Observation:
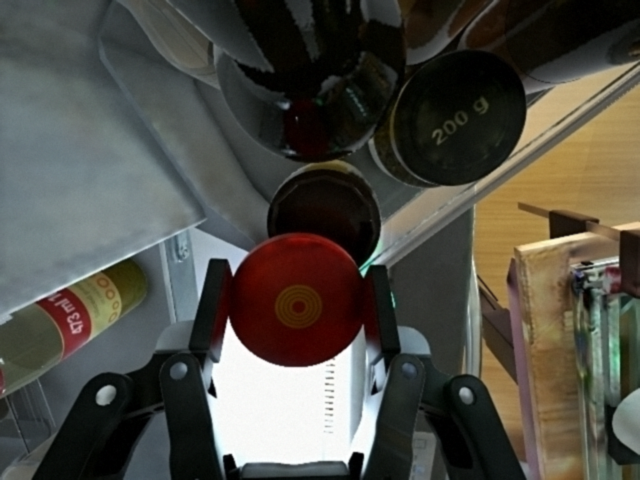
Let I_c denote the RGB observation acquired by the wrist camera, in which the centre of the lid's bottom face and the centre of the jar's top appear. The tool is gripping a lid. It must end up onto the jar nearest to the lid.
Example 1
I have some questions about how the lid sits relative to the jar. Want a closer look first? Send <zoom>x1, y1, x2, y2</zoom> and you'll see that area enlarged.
<zoom>140, 100, 430, 390</zoom>
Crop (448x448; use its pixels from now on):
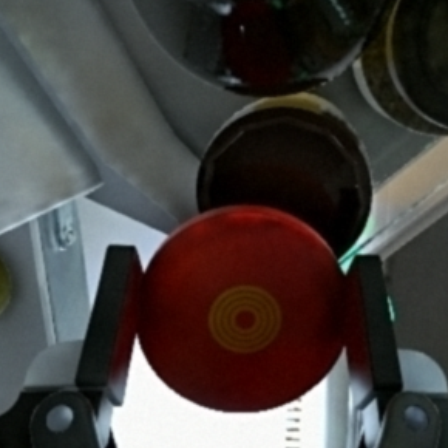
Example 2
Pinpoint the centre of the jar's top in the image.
(280, 202)
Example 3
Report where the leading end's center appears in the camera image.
(244, 304)
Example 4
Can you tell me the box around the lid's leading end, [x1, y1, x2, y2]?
[140, 204, 344, 395]
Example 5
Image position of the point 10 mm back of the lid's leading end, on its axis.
(245, 318)
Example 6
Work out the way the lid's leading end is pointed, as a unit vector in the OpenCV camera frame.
[-0.08, -0.21, 0.97]
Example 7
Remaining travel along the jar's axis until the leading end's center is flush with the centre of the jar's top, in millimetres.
23 mm
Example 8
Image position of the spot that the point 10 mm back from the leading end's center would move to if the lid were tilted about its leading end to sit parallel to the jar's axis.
(239, 320)
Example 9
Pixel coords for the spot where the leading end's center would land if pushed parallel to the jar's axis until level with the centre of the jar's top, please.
(255, 274)
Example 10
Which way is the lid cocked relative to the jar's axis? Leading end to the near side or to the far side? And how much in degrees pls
Far side, 6.8°
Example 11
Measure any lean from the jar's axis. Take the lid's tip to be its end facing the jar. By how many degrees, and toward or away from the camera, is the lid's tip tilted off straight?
6.8 degrees, away from the camera.
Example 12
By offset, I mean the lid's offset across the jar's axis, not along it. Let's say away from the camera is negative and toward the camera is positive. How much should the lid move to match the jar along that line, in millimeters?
+29 mm
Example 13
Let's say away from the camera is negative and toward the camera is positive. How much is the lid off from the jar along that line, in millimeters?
-29 mm
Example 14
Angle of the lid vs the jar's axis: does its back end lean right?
Yes
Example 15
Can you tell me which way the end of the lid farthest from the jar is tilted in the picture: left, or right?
Right
